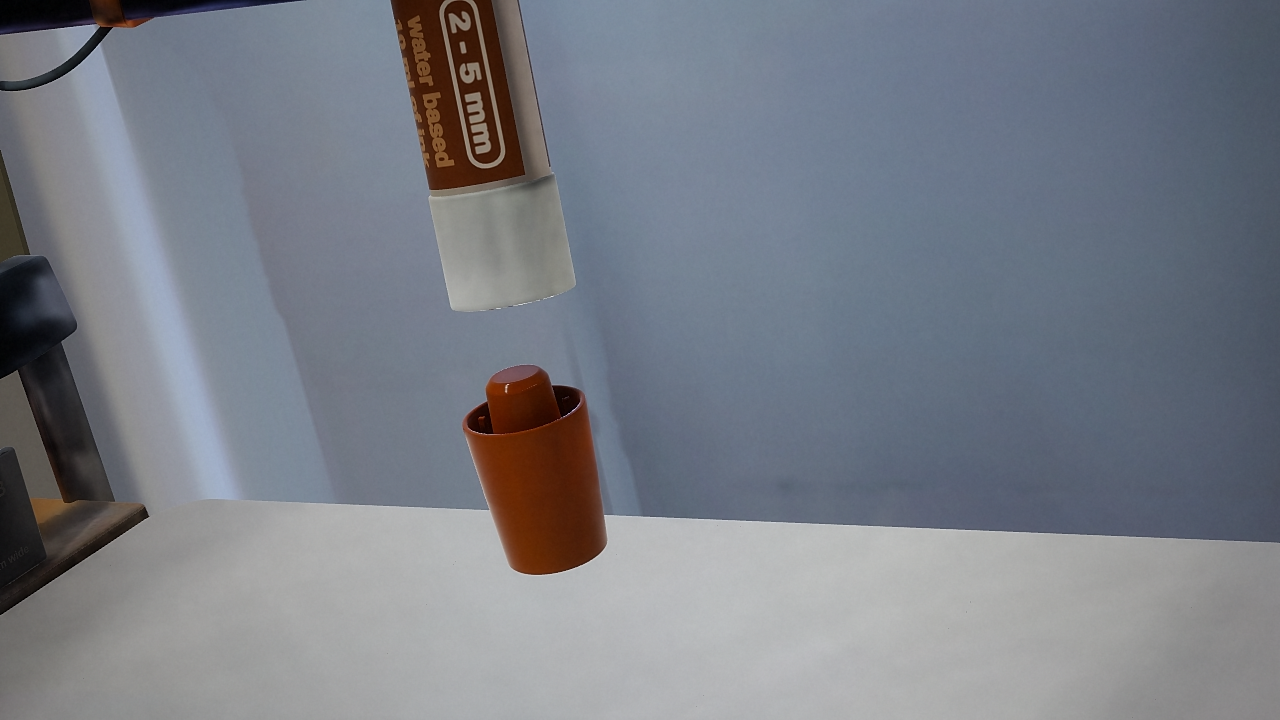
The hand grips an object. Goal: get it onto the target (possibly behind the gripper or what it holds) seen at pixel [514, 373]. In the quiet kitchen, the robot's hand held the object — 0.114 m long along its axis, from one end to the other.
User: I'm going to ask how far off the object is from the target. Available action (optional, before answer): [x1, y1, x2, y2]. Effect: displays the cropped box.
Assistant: [290, 110, 730, 550]
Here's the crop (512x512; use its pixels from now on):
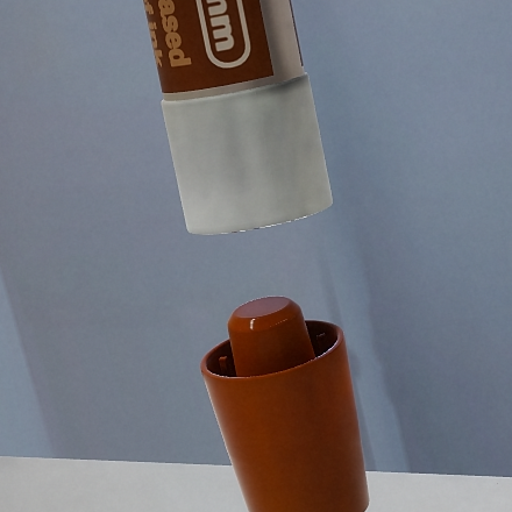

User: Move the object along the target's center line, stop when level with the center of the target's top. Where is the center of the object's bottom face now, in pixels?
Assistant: (279, 295)

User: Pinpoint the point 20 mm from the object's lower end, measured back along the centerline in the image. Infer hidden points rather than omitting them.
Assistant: (228, 54)

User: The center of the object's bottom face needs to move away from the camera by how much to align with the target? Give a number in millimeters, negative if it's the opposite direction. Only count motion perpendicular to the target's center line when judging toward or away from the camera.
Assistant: -2.8

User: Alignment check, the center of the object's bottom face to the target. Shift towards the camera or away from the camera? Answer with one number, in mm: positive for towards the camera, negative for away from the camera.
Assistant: 2.8

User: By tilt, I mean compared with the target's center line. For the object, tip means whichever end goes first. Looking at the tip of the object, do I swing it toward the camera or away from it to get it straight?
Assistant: Away

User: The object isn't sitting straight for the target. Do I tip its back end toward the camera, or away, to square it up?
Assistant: Toward

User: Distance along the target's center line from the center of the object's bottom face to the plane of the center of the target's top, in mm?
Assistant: 10.2 mm

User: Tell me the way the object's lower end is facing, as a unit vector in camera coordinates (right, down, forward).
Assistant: [0.18, 0.97, 0.19]

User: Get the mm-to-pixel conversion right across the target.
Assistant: 8.3

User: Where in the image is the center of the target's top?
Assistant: (261, 306)

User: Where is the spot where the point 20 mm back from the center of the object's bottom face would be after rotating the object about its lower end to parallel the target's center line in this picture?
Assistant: (222, 59)

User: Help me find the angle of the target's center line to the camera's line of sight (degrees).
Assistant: 71°

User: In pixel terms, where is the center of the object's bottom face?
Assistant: (260, 217)

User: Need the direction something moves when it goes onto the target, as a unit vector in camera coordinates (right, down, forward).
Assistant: [0.20, 0.92, 0.33]

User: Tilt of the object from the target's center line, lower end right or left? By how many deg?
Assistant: Left, 2°

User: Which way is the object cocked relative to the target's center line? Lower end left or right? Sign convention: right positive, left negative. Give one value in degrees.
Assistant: -2
